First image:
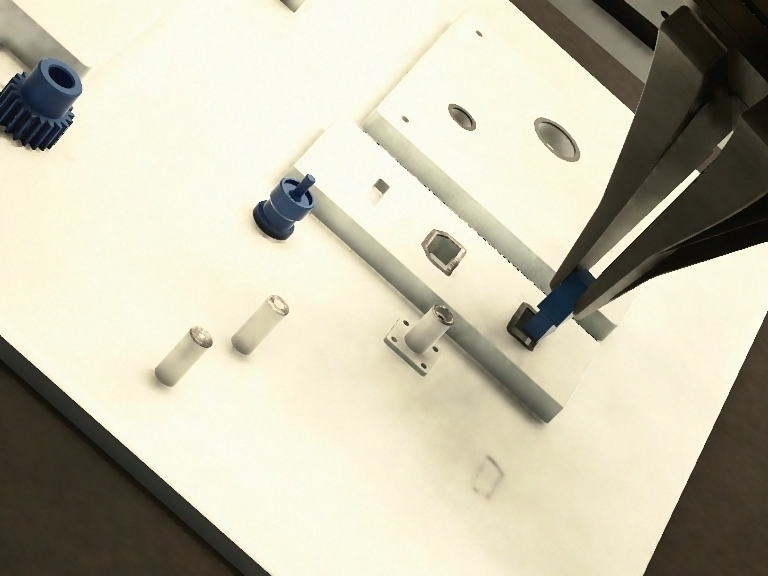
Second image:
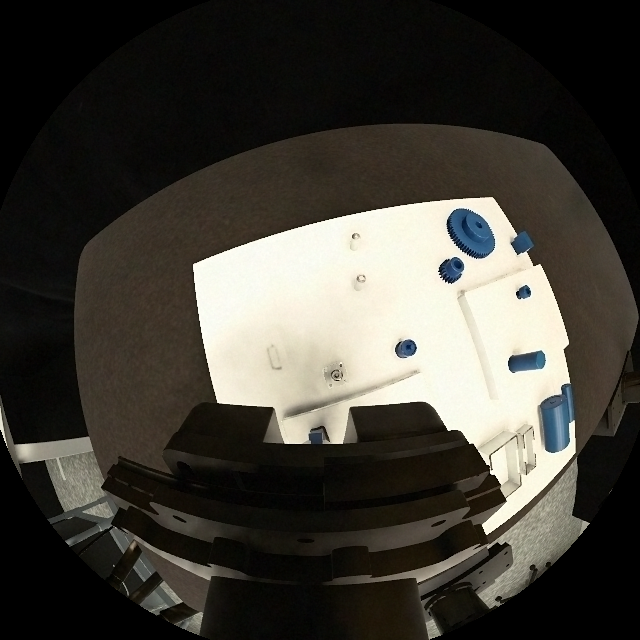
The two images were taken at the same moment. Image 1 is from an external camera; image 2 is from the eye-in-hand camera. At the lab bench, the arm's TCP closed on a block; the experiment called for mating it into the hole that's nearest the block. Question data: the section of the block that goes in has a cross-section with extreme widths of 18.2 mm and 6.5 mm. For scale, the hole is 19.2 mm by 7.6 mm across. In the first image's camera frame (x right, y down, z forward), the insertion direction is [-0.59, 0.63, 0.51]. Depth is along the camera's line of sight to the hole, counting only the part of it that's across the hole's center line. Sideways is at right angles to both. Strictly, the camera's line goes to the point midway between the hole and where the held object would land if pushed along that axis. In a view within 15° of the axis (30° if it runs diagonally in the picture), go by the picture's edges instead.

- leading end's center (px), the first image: [538, 330]
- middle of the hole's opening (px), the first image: [527, 326]
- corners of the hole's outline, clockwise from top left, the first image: [526, 306], [543, 321], [528, 346], [511, 330]
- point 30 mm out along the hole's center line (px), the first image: [585, 268]
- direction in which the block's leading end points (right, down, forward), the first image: [-0.61, 0.66, 0.44]
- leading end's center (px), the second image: [317, 441]
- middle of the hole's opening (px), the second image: [321, 441]
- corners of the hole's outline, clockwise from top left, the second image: [312, 431], [322, 428], [330, 450], [320, 453]
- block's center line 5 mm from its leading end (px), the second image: [317, 443]
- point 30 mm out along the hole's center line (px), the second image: [321, 453]
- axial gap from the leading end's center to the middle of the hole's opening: 2 mm
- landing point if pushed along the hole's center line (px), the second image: [317, 440]
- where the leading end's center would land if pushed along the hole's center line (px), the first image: [533, 334]

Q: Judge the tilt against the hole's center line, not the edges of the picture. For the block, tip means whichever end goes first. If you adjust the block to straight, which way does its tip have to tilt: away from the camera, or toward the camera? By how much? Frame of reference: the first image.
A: Away from the camera, 4 degrees

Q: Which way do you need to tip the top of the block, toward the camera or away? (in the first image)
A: toward

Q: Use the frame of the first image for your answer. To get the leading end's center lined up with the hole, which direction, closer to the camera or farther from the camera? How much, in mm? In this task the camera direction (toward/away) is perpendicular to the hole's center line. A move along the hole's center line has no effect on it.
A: 1 mm farther

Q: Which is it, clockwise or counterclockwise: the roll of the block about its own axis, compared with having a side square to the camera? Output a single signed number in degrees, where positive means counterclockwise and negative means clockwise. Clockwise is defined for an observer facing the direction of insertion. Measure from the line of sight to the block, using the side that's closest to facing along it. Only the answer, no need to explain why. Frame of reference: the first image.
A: -6

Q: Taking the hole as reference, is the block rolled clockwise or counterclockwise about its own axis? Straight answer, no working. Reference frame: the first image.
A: clockwise

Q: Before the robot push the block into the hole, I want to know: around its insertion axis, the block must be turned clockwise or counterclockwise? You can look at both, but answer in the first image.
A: Counterclockwise
